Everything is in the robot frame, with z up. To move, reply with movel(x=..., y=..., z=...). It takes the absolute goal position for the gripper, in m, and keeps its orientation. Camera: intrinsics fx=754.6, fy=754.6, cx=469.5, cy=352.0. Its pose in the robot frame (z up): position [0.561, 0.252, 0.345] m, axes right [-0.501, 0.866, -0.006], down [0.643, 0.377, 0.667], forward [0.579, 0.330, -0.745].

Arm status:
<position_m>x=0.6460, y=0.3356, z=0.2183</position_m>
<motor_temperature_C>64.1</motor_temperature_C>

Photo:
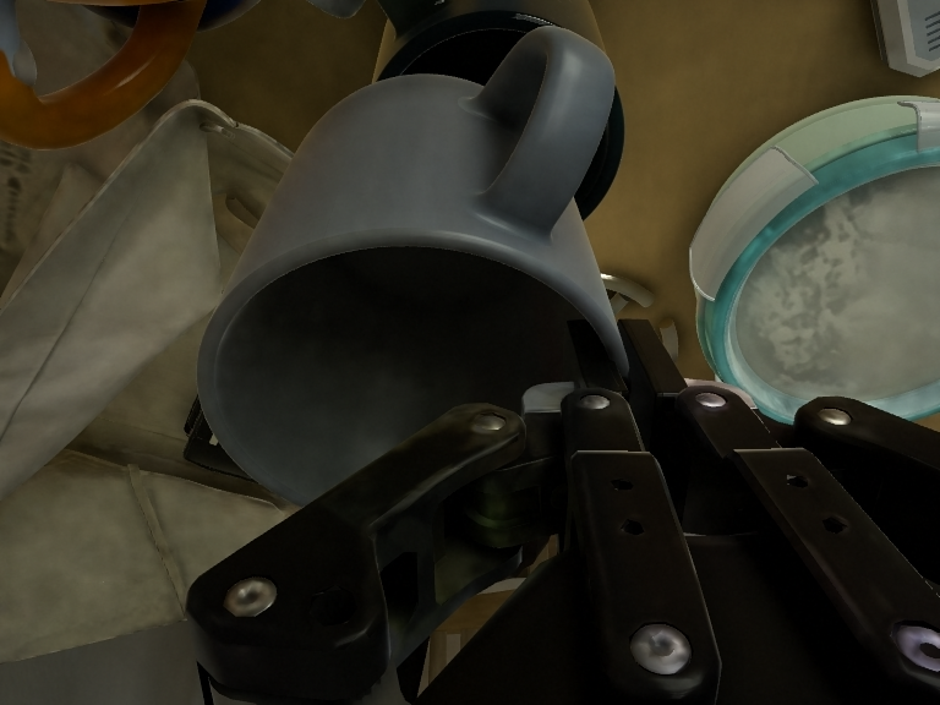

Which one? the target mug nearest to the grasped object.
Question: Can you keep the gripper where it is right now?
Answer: movel(x=0.6460, y=0.3356, z=0.2183)

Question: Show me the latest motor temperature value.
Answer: 64.1 C

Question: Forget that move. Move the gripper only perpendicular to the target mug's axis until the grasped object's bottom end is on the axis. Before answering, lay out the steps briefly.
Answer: Now at x=0.6460, y=0.3356, z=0.2183
Move by x=0.0033, y=0.0247, z=0.0000
x: 0.6460 + 0.0033 = 0.6493
y: 0.3356 + 0.0247 = 0.3603
z: 0.2183 + 0.0000 = 0.2183
Answer: movel(x=0.6493, y=0.3603, z=0.2183)
